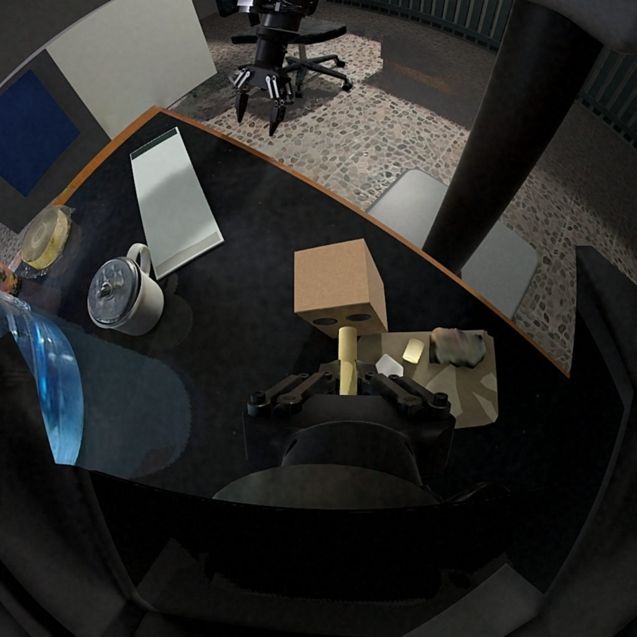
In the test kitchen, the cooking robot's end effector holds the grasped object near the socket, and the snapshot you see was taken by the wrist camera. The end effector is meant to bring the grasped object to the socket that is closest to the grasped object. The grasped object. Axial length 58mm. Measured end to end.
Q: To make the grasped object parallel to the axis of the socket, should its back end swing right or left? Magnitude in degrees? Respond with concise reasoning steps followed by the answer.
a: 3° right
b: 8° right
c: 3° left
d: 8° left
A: Leading end at (347, 329)
50 mm back along its center line: (347, 392)
If it were straight, that would be at (350, 393)
The difference has a component of 3.1 px left
At about 1.33 px/mm, that's 3.1 / 1.33 = 2.3 mm
Its back end leans asin(2.3 / 50) = 3° that way, so its leading end points right
Answer: a
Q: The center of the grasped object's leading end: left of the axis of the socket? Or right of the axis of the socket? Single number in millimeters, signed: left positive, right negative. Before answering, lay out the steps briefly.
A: Leading end at (347, 329), socket at (358, 317)
Gap along the axis ≈ 9.6 mm
Pushed straight in, it lands at (347, 318)
Its miss has a component of 11.2 px left
Scale that way ≈ 1.25 px/mm
Offset = 11.2 / 1.25 = 9.0 mm
Answer: +9.0
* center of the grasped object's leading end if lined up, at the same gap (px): (359, 329)
